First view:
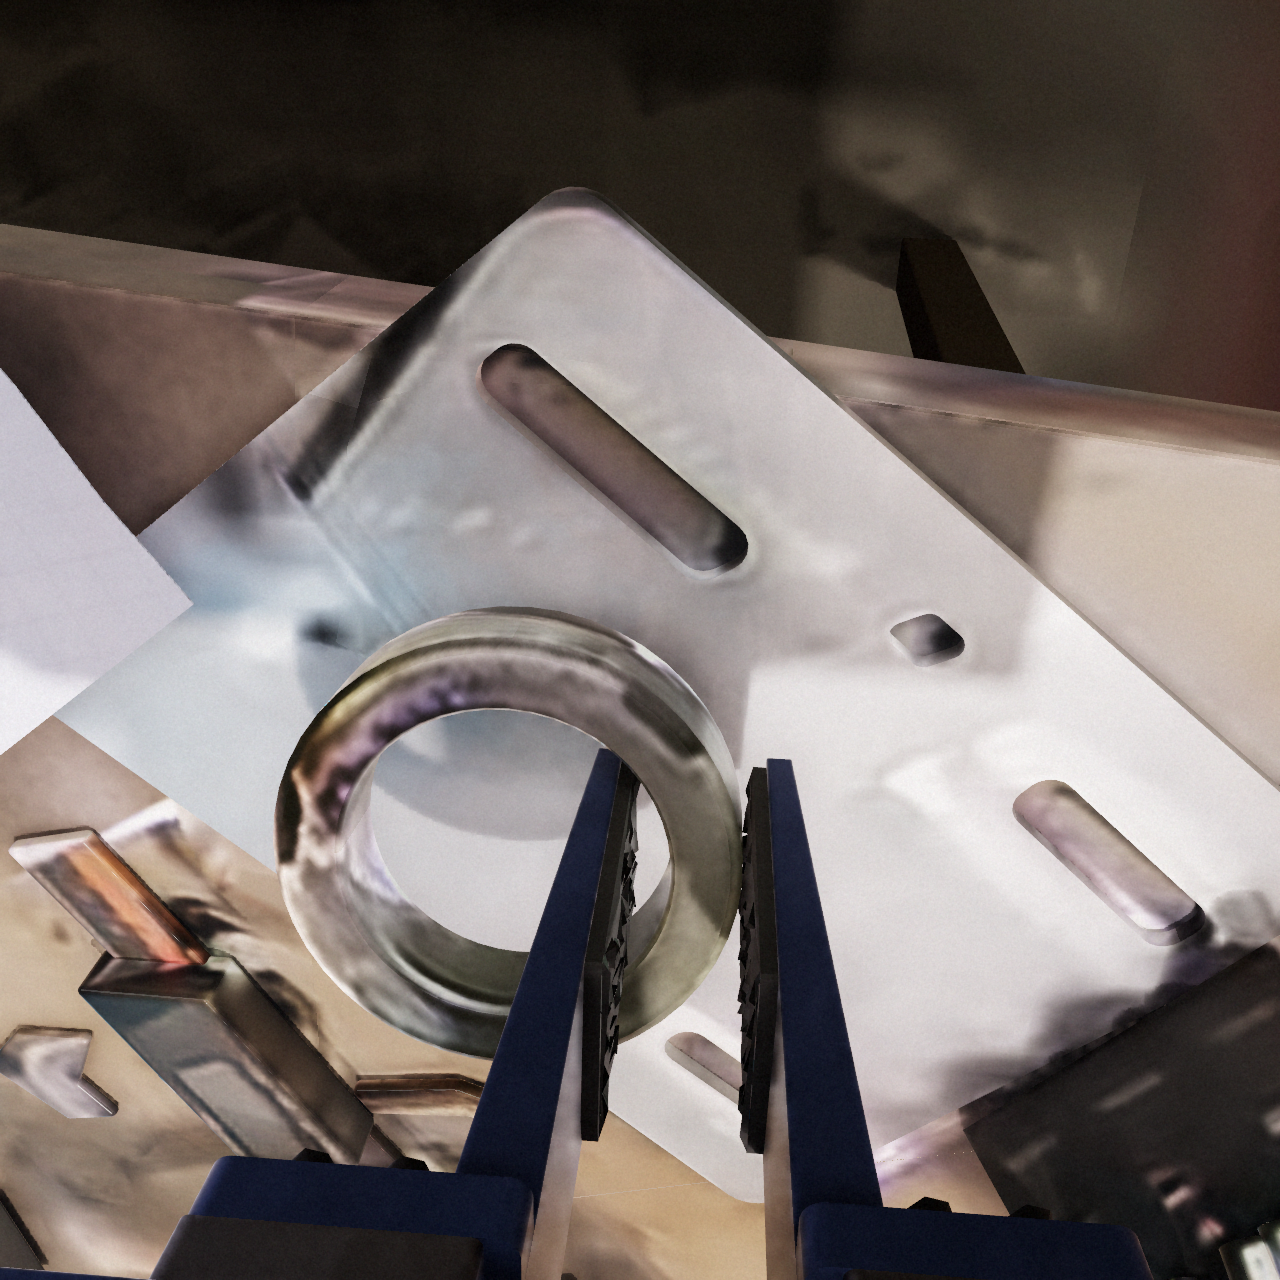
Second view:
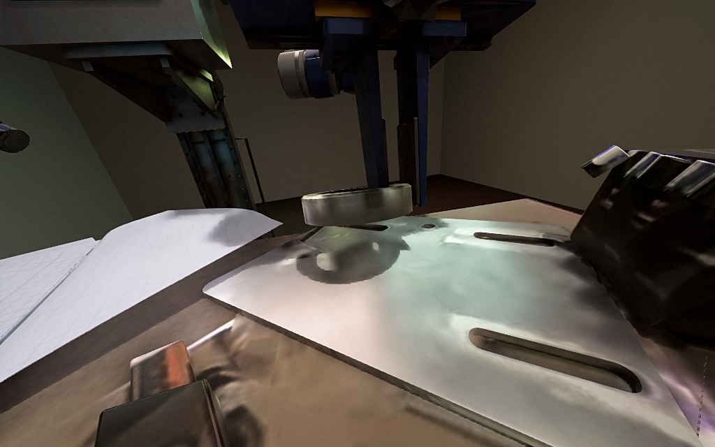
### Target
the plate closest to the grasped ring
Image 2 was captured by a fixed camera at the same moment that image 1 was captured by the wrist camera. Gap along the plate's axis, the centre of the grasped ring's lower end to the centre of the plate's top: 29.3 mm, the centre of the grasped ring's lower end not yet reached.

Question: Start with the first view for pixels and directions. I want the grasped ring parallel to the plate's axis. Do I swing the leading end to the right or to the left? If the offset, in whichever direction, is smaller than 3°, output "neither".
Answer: neither
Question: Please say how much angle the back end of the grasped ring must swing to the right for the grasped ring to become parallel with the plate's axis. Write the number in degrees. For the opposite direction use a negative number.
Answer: 0
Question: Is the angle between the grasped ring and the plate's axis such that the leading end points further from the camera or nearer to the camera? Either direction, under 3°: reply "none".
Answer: further
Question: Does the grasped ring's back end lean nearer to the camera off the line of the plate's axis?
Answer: yes
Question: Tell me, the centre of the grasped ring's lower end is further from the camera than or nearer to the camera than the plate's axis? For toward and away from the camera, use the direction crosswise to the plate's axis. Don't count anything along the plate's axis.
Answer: nearer
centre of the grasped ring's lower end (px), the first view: (521, 817)
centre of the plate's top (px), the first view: (689, 793)
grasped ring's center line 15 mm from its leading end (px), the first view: (504, 864)
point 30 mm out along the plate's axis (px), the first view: (673, 907)
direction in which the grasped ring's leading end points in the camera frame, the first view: [0.07, -0.31, 0.95]
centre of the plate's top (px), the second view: (404, 256)
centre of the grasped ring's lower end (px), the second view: (358, 214)
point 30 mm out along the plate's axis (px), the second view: (402, 213)
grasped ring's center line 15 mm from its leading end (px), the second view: (355, 190)
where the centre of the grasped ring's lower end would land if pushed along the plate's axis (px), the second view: (362, 253)
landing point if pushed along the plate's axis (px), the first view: (555, 714)
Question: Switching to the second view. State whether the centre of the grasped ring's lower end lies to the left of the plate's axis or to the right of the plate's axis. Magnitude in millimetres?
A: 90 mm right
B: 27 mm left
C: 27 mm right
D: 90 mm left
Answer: B
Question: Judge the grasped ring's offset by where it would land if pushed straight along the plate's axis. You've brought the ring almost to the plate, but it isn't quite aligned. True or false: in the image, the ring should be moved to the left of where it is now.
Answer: False
